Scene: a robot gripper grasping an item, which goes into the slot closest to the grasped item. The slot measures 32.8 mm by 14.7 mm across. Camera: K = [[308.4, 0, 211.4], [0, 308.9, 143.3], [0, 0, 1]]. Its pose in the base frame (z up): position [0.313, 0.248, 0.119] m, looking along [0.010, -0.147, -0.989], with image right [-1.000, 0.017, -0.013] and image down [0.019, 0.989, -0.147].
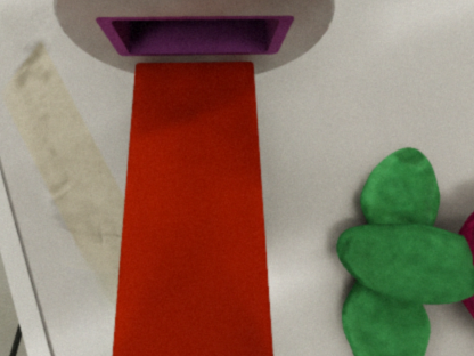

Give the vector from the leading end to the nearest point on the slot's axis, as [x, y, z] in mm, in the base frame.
[-1.3, 0.0, 14.6]
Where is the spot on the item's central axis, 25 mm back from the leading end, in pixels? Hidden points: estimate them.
x=195, y=165
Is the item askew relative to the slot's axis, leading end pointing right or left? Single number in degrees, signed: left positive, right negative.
-1
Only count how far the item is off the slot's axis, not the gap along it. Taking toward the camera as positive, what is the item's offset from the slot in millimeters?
-14.7 mm
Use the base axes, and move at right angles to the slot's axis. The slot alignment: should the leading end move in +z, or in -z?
+z
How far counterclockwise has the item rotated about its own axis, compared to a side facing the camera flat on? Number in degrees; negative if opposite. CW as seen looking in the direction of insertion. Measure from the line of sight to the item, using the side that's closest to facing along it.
+3
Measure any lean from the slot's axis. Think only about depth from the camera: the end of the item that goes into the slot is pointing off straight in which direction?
Away from the camera
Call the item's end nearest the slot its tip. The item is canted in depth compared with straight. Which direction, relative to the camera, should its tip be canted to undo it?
Toward the camera
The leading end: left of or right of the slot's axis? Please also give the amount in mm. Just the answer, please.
left, 0.4 mm
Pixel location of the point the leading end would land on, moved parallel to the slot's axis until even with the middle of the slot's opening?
x=195, y=65
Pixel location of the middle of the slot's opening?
x=197, y=38
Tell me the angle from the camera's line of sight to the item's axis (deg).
58°
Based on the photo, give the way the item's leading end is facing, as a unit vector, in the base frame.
[0.00, -0.98, -0.19]
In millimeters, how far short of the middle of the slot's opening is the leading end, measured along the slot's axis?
2.0 mm
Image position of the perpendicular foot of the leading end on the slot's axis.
x=197, y=47
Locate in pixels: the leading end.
x=195, y=72
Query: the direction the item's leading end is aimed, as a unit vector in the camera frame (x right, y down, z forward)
[-0.01, -0.94, 0.33]
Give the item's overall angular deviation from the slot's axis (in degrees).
11°
